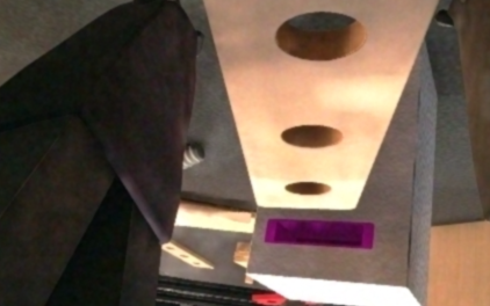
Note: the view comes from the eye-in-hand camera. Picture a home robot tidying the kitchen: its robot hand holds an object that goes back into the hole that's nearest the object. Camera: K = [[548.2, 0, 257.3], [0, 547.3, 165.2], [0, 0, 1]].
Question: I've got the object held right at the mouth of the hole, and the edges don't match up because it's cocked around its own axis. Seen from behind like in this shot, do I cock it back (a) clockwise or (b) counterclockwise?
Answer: a

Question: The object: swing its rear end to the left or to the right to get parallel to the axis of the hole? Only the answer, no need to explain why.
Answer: Left

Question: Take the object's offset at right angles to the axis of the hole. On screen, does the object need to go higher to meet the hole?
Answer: No

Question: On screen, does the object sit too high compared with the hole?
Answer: Yes

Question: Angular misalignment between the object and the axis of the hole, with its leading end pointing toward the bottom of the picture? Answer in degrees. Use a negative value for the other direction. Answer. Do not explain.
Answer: -7

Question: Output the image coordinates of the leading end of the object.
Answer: (306, 200)

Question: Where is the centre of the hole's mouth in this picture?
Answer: (317, 233)

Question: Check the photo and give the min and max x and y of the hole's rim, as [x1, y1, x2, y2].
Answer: [273, 221, 363, 246]

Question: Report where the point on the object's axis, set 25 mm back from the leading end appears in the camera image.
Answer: (307, 174)

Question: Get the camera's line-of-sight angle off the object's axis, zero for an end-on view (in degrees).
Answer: 15
